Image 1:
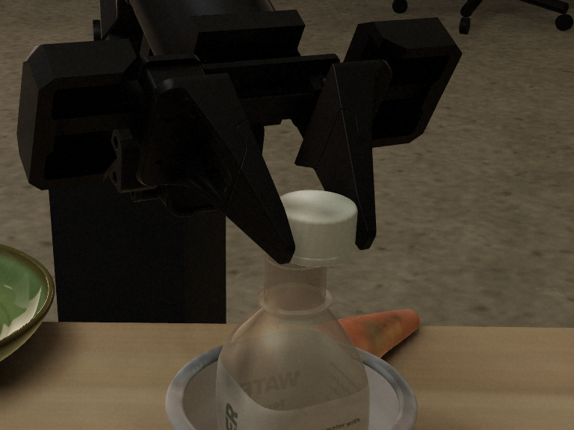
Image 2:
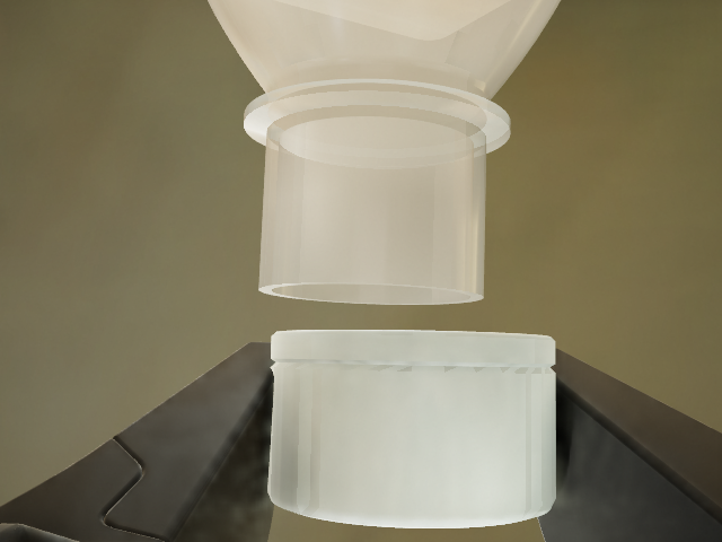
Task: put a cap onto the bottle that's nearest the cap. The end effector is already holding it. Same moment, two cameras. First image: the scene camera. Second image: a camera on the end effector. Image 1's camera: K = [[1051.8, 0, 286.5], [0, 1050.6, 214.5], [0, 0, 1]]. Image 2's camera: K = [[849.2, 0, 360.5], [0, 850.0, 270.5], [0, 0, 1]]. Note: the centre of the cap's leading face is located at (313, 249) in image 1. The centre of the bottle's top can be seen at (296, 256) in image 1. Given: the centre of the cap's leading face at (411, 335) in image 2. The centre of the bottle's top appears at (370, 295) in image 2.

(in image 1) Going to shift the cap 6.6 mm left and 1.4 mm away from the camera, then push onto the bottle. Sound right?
Yes. It's already straight, so go ahead.
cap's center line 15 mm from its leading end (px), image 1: (315, 214)
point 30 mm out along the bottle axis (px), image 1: (297, 185)
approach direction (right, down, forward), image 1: [-0.02, 0.92, 0.39]
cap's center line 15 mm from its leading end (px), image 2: (410, 467)
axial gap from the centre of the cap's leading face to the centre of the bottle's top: 4.0 mm
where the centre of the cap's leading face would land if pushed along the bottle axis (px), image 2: (413, 301)
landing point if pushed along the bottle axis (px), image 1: (312, 258)
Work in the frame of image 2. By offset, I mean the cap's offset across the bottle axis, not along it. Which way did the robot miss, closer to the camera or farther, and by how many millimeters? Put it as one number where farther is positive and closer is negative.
+4.8 mm
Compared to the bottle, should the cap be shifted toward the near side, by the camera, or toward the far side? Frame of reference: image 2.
Toward the near side, 4.8 mm.
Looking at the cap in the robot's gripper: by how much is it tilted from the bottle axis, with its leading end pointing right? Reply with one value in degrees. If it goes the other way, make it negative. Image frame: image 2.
-1.1
